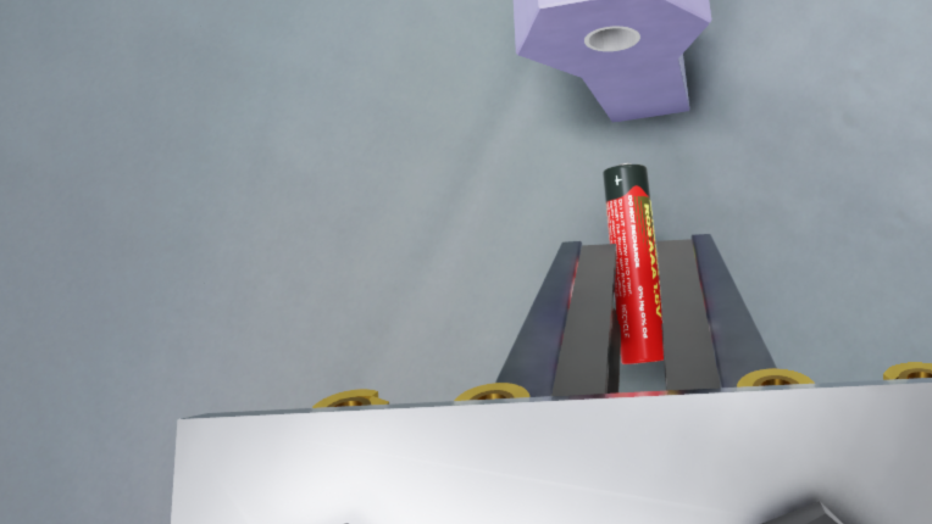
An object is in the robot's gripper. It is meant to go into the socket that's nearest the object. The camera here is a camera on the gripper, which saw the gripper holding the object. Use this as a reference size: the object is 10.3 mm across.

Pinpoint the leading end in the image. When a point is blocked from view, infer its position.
(624, 164)

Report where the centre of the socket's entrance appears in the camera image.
(612, 39)

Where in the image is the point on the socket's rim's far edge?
(613, 49)

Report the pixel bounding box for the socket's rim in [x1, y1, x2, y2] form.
[588, 28, 635, 49]

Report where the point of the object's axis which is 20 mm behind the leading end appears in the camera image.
(633, 251)

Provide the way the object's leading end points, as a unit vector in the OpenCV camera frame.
[-0.10, -0.97, 0.24]

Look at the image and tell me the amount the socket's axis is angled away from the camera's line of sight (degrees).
64 degrees

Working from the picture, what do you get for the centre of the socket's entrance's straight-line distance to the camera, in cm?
20.2 cm

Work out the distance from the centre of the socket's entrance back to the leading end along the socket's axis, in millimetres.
32.2 mm

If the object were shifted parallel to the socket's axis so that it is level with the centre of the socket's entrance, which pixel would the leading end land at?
(612, 38)

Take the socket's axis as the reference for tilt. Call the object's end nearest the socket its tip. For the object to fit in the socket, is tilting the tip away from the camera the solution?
Yes

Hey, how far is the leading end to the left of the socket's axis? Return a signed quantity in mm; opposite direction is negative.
-0.1
